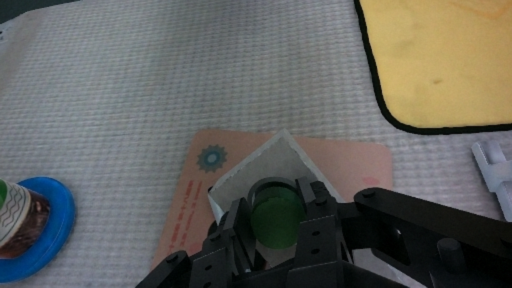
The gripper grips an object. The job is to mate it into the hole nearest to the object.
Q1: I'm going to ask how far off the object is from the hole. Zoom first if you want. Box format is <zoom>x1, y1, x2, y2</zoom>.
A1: <zoom>230, 160, 330, 260</zoom>
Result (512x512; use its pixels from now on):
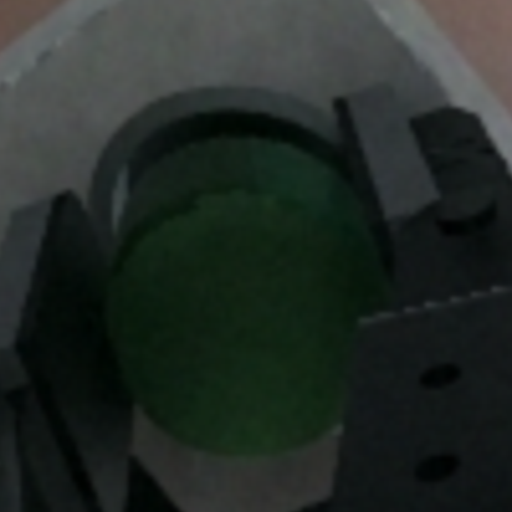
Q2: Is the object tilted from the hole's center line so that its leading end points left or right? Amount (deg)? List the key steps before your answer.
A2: Leading end at [241, 257]
20 mm back along its center line: [246, 338]
If it were straight, that would be at [229, 347]
The difference has a component of 15.6 px right
At about 9.94 px/mm, that's 15.6 / 9.94 = 1.6 mm
Its rear end leans asin(1.6 / 20) = 5° that way, so its leading end points left
Answer: Left, 5 deg
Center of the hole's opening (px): [241, 232]
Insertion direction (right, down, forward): [0.13, -0.23, 0.96]
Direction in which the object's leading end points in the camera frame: [0.05, -0.18, 0.98]
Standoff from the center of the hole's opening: 2.8 mm
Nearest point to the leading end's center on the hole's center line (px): [240, 243]
